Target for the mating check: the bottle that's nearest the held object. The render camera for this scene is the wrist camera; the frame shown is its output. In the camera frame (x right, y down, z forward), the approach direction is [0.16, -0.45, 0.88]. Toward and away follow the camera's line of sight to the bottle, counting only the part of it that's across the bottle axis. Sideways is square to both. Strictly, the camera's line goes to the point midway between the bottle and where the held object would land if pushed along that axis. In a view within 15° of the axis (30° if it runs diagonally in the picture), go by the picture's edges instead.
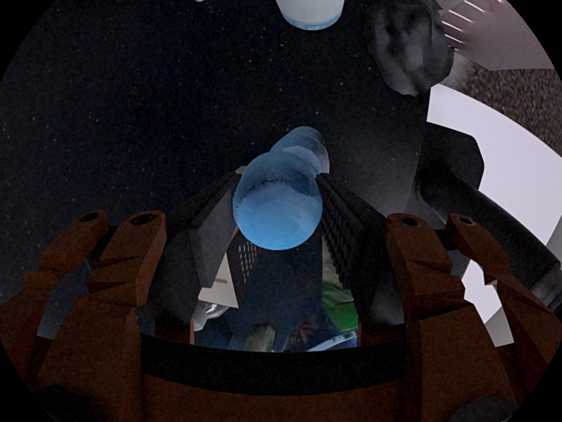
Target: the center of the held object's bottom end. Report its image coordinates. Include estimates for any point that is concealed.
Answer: [277, 187]
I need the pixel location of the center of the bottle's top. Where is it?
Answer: [291, 184]
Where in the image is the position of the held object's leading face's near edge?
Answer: [292, 153]
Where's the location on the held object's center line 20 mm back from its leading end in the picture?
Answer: [277, 205]
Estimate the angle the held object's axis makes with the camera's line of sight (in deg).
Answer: 23°
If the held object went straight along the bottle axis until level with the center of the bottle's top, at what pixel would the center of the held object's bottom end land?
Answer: [279, 183]
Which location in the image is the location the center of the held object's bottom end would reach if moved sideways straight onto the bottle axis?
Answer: [289, 188]
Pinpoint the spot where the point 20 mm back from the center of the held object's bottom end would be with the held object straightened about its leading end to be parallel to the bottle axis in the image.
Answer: [269, 203]
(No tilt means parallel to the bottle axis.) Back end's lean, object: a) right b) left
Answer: a
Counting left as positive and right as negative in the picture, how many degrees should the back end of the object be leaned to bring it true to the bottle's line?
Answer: 10°
